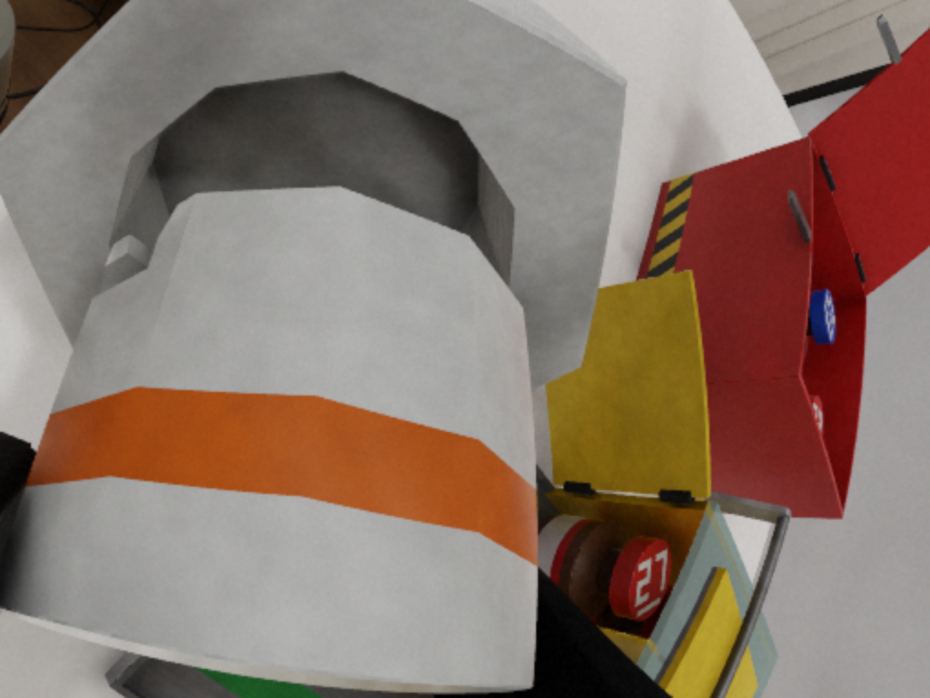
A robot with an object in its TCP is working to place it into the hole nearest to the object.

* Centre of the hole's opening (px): (311,270)
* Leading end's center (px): (307,339)
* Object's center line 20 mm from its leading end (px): (289,463)
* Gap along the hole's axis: 10 mm
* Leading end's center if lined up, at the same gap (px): (308,313)
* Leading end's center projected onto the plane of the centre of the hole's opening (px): (310,296)
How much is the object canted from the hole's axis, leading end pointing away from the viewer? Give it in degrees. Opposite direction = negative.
-13.5
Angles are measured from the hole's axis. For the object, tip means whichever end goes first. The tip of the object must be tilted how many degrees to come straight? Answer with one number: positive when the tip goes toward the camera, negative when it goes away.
-13.5°
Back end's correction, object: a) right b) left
a
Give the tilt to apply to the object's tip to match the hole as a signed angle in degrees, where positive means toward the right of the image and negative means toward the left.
-2.9°
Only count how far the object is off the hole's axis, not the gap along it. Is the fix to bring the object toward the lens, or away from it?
Toward the lens, 5 mm.
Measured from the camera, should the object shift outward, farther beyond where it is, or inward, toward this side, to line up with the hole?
Inward
